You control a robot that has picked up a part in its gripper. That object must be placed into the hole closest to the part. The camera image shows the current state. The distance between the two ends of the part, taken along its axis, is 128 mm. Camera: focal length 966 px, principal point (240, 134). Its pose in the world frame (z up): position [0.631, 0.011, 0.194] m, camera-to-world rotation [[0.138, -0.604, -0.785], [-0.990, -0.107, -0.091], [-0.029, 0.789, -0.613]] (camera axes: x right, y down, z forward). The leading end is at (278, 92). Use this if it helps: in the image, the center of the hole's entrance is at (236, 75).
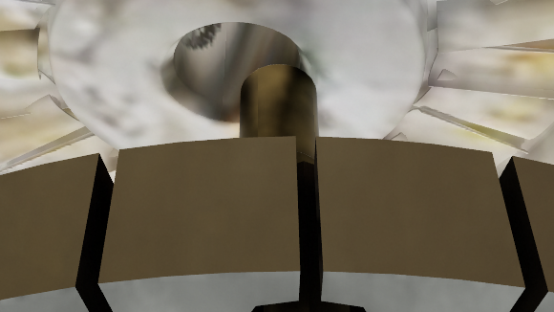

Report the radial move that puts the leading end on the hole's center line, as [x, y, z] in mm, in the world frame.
[1.6, 7.6, 0.0]
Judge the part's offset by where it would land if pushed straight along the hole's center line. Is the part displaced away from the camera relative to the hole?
Yes
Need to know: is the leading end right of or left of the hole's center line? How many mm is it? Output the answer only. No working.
7.3 mm right
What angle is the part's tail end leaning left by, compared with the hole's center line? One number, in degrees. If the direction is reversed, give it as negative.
-1
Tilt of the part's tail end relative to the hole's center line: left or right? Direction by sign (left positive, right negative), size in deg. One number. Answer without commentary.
-1
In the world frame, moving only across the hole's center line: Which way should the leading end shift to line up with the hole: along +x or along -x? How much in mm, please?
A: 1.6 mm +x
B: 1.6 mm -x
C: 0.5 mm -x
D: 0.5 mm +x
A
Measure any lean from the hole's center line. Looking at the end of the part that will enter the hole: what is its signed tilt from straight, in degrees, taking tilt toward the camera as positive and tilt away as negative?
-9°
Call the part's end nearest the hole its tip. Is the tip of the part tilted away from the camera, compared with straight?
Yes
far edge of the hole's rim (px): (236, 121)
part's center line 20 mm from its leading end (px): (279, 175)
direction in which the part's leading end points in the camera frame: [0.02, -0.68, 0.73]
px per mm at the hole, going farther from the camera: 3.9
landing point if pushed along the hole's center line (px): (278, 86)
